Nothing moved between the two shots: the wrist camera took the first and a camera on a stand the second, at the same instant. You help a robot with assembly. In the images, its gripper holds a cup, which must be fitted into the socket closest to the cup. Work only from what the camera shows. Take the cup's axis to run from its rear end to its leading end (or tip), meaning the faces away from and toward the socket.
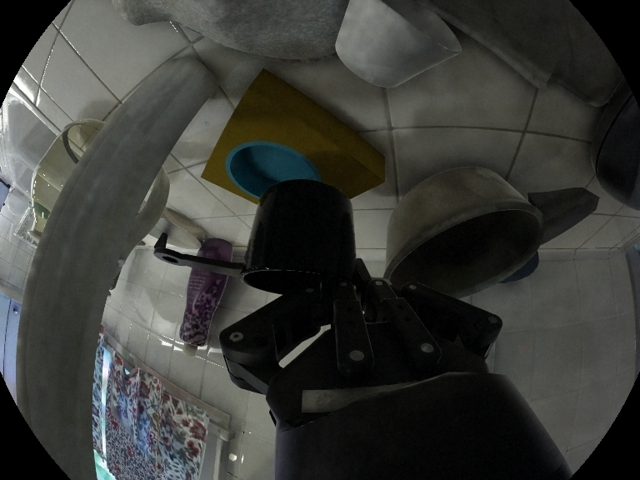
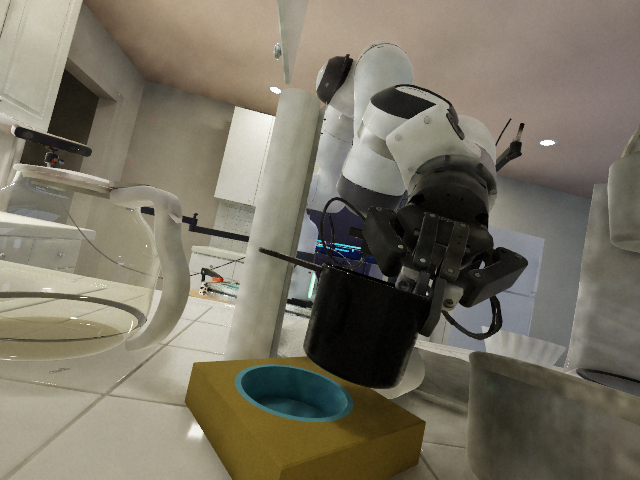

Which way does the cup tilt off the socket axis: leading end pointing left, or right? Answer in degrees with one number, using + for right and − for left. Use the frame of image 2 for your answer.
-5

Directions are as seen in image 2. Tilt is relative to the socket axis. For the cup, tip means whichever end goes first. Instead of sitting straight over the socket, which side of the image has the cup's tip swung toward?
Left

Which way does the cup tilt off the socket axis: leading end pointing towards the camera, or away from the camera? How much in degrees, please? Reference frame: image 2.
Away, 1°
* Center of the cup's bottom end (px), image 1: (306, 206)
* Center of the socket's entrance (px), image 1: (272, 177)
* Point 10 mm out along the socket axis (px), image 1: (268, 187)
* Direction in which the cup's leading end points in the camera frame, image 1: [0.06, -0.91, 0.41]
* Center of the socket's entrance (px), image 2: (294, 388)
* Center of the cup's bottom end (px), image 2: (349, 364)
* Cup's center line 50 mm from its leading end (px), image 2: (371, 295)
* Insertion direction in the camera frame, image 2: [-0.21, 0.98, -0.06]
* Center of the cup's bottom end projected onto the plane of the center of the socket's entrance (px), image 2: (342, 401)
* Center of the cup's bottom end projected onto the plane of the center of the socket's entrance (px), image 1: (311, 180)

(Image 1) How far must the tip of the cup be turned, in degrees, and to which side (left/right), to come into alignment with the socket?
5 degrees, right

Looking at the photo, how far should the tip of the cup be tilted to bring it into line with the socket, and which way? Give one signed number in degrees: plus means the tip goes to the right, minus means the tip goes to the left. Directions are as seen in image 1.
5°
